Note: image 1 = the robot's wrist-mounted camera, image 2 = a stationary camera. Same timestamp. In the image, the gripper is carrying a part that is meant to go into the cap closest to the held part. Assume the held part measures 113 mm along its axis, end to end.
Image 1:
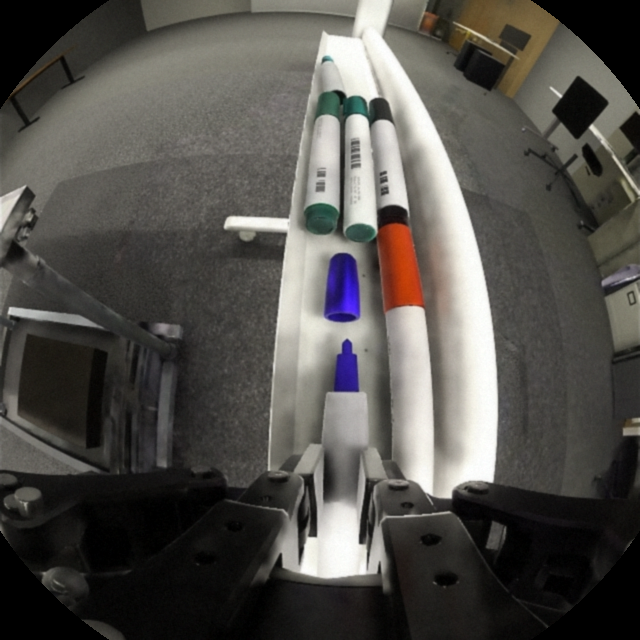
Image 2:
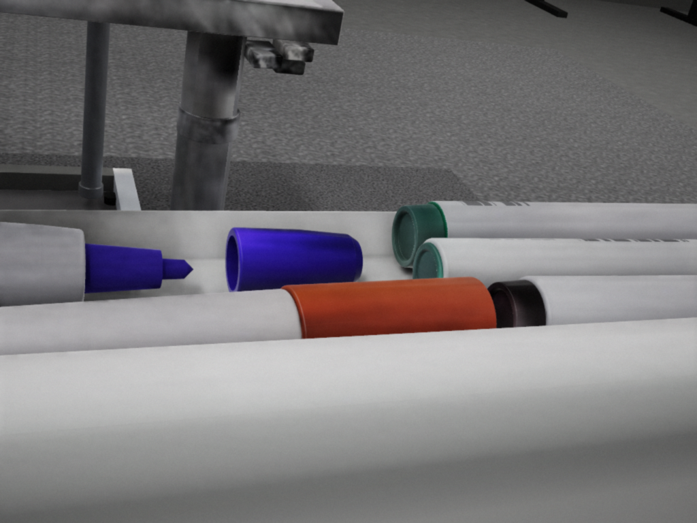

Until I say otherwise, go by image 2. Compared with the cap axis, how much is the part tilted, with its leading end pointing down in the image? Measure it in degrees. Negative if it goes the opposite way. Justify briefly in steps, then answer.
Leading end at (193,269)
30 mm back along its center line: (39,268)
If it were straight, that would be at (39,272)
The difference has a component of 4.4 px up in the image
At about 5.14 px/mm, that's 4.4 / 5.14 = 0.9 mm
Its back end leans asin(0.9 / 30) = 2° that way, so its leading end points down in the image
Answer: 2
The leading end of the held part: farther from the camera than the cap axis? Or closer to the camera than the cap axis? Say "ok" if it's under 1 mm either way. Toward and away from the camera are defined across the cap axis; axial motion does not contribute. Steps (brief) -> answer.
Image 2: leading end at (193,269), cap at (232,263)
Image 1: leading end at (347,338), cap at (341,317)
Let g be the gap along the axis, d the offset away from image 2's camera, and s the offset downward in image 2
s ≈ 1.2 mm
In image 2 it looks 8.0 mm out along the axis: 0.98 g + 0.22 d = 8.0
In image 1 it looks 2.3 mm across the axis (right is positive): -0.93 d + 0.36 s = 2.3
Solving: g = 8.6 mm, d = -2.0 mm
Answer: closer
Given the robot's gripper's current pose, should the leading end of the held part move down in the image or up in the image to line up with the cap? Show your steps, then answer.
Leading end at (193,269), cap at (232,263)
Gap along the axis ≈ 8.6 mm
Pushed straight in, it lands at (234,268)
Its miss has a component of 5.4 px down in the image
Scale that way ≈ 4.69 px/mm
Offset = 5.4 / 4.69 = 1.2 mm
Answer: up
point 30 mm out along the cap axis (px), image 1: (339,391)
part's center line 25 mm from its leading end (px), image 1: (346,400)
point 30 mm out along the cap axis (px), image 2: (85,265)
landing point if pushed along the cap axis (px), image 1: (347,317)
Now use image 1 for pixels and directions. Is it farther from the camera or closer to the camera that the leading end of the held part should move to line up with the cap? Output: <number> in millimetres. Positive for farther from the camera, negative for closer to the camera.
-0.4
